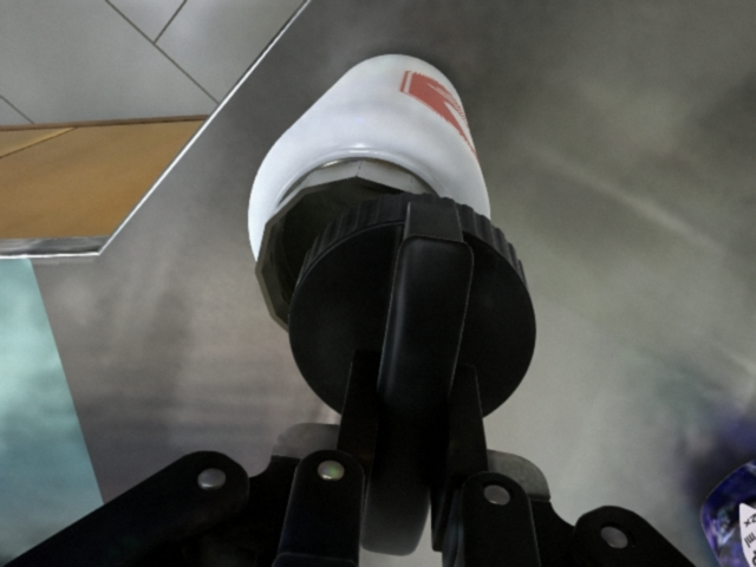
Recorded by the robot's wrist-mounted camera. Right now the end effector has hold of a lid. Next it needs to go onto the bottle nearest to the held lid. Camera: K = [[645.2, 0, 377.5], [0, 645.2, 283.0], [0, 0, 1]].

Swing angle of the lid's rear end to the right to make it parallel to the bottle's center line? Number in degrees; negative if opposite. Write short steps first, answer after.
Leading end at (411, 301)
50 mm back along its center line: (408, 397)
If it were straight, that would be at (406, 394)
The difference has a component of 2.7 px to the right
At about 4.3 px/mm, that's 2.7 / 4.3 = 0.6 mm
Its rear end leans asin(0.6 / 50) = 1° that way, so its leading end points to the left
Answer: -1
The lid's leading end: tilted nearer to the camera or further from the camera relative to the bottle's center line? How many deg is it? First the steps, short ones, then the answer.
If it were straight, the lid would be seen about 26° from end-on
It's seen about 27° from end-on
Its rear end leans 27 - 26 = 1° further from the camera, so its leading end points nearer to the camera
Answer: 1 degree nearer
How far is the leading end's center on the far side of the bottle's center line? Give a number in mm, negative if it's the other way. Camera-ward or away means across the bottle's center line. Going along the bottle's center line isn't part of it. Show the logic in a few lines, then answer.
Leading end at (411, 301), bottle at (355, 276)
Gap along the axis ≈ 4.6 mm
Pushed straight on, it lands at (412, 294)
Its miss has a component of 9.6 px further from the camera
Scale that way ≈ 2.95 px/mm
Offset = 9.6 / 2.95 = 3.3 mm
Answer: 3.3
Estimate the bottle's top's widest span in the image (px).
200
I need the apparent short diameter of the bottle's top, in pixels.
182
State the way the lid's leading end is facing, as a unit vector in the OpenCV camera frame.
[0.06, -0.43, 0.90]
